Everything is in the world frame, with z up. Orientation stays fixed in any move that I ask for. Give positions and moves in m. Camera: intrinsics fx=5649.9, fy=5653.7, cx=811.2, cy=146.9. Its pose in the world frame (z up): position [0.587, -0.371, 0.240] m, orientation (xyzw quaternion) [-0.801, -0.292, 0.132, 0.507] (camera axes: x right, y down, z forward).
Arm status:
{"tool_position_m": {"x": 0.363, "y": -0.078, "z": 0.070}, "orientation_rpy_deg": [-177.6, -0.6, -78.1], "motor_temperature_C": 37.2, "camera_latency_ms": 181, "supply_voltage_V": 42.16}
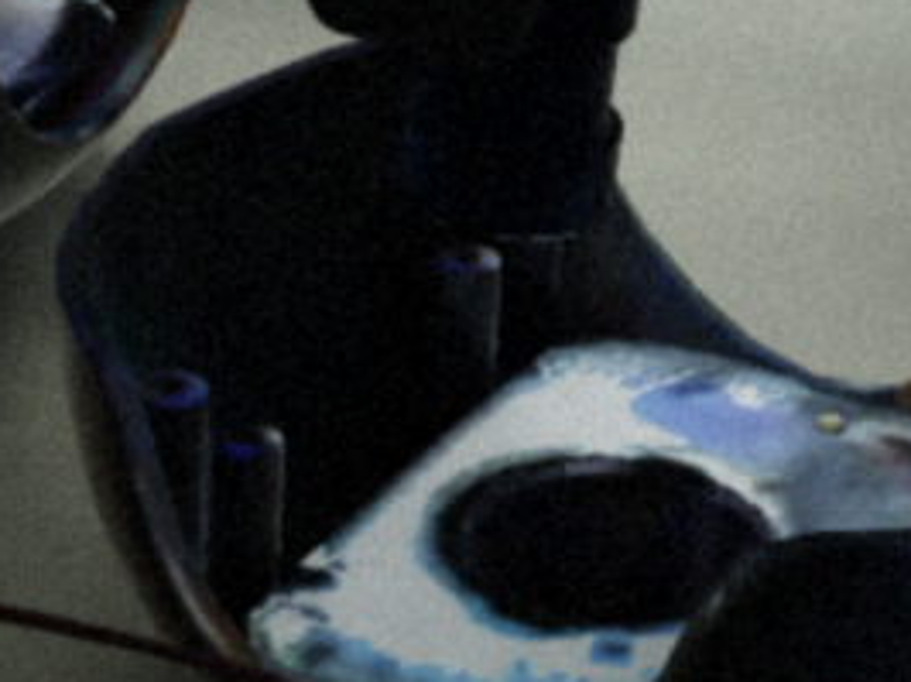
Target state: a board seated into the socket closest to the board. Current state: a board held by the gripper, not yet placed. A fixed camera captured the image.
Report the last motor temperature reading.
37.2 C
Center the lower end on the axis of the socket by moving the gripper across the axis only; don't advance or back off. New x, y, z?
{"x": 0.373, "y": -0.074, "z": 0.070}
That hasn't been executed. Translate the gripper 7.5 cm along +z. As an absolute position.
{"x": 0.363, "y": -0.078, "z": 0.145}
